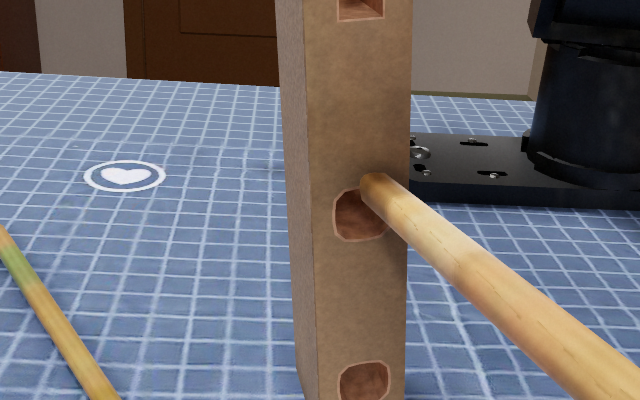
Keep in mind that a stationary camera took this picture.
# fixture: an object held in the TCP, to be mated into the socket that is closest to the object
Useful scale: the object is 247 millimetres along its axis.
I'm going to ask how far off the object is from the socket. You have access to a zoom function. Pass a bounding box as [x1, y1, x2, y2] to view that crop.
[250, 80, 430, 260]
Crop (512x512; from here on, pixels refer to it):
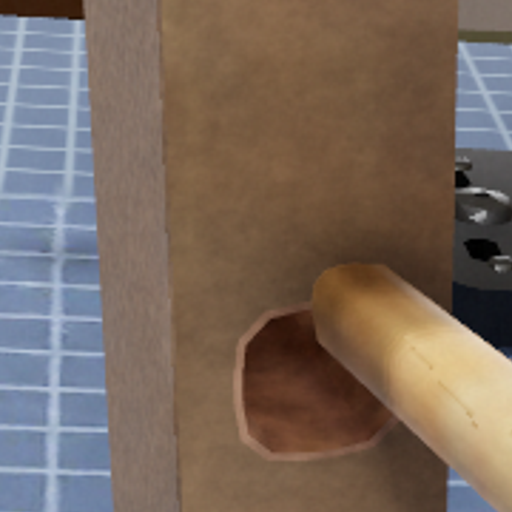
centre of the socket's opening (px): (320, 380)
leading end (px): (345, 298)
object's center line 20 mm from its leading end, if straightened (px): (422, 415)
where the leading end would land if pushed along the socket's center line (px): (338, 288)
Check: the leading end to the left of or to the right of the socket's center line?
right
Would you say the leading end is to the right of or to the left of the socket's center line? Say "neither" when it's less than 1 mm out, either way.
right
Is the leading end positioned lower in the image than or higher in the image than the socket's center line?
higher
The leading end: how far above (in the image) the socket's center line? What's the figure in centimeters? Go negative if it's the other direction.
0.79
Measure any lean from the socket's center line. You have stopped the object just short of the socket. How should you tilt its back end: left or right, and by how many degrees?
Left, 2°
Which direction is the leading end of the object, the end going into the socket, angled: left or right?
left
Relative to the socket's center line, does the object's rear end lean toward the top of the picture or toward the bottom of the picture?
up
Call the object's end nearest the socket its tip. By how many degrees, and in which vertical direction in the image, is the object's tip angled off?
9° down
